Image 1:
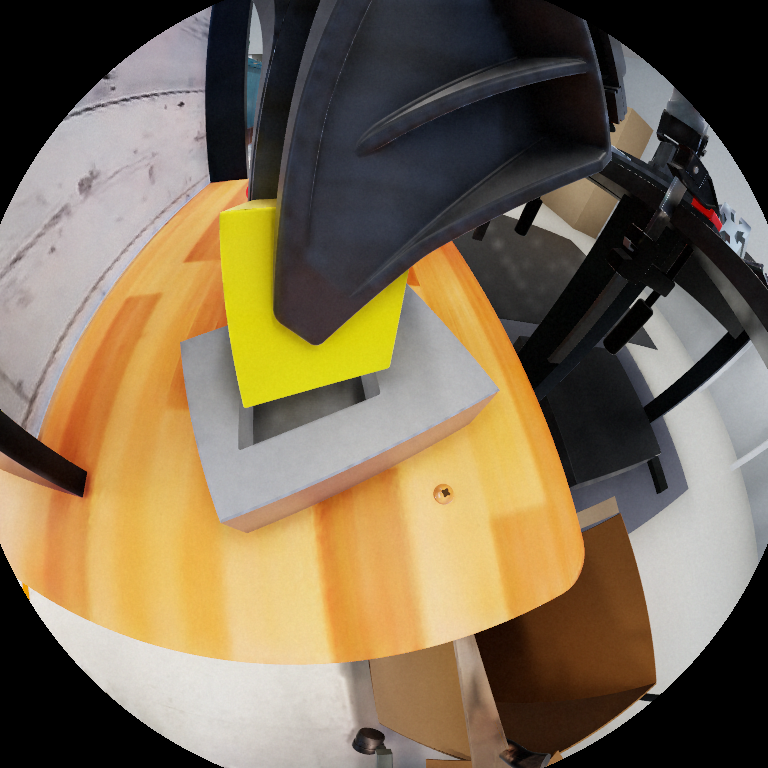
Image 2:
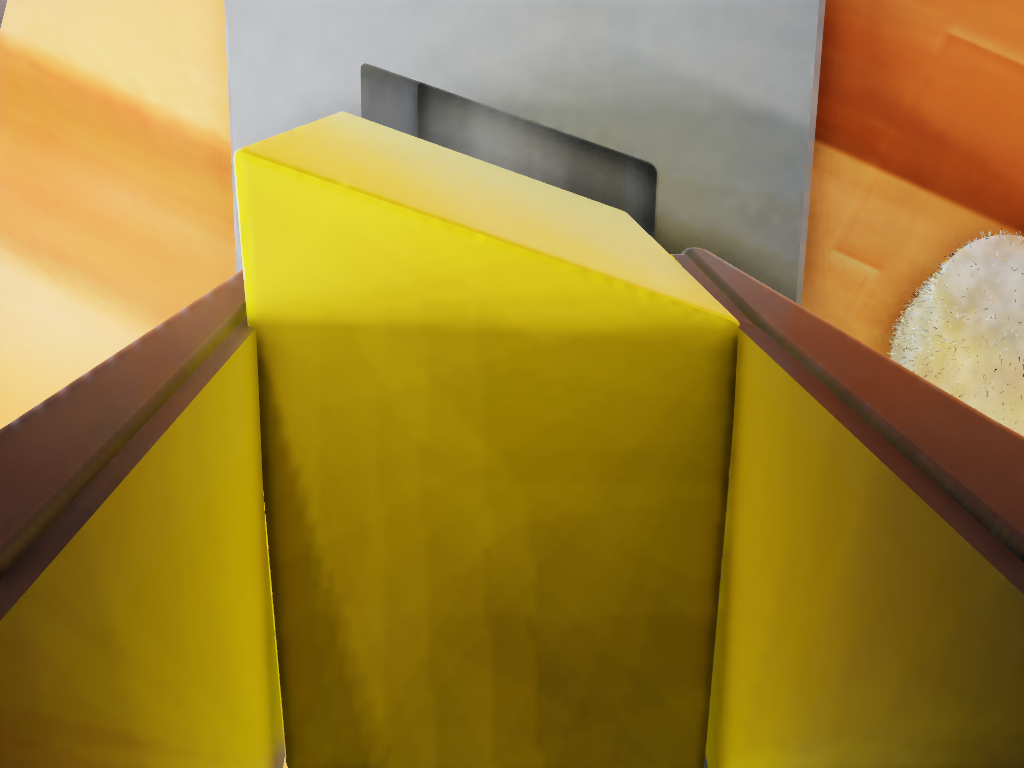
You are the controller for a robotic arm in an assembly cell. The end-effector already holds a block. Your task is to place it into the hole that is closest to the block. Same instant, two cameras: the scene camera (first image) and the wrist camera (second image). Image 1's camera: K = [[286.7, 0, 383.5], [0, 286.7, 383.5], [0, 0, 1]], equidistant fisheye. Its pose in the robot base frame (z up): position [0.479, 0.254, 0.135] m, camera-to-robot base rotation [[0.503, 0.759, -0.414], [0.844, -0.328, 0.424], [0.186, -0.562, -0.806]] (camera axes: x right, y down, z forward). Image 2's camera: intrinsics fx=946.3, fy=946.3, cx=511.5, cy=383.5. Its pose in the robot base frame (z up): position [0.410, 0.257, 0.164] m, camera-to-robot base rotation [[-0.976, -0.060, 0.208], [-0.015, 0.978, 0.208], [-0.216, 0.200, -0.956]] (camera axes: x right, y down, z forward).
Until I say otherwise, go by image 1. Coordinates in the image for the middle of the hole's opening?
(307, 371)

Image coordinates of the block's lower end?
(318, 353)

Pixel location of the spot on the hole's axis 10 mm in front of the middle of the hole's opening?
(307, 349)

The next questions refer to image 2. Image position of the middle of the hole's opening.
(502, 319)

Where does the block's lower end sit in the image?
(487, 362)

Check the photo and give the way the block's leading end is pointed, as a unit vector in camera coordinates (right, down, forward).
[-0.04, -0.32, 0.95]

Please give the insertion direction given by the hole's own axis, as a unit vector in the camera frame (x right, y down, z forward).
[0.22, -0.20, 0.96]

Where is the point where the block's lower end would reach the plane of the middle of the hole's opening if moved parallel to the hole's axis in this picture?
(502, 351)

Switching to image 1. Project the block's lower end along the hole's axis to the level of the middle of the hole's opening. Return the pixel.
(318, 367)

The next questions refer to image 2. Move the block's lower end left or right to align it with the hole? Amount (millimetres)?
0.0 mm

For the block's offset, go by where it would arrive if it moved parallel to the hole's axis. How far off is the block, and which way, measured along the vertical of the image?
3.5 mm toward the bottom

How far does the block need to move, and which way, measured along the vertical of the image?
3.5 mm toward the top

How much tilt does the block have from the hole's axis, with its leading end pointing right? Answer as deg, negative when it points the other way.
-15

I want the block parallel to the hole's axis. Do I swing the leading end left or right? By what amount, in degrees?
right, 15 deg

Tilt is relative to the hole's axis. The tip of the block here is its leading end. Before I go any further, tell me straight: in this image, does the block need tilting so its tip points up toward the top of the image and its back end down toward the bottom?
No

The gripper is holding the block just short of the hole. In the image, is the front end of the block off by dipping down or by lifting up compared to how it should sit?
up

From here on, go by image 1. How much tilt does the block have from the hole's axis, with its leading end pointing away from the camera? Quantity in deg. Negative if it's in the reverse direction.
-16

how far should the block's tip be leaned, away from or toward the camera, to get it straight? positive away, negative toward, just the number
+16°
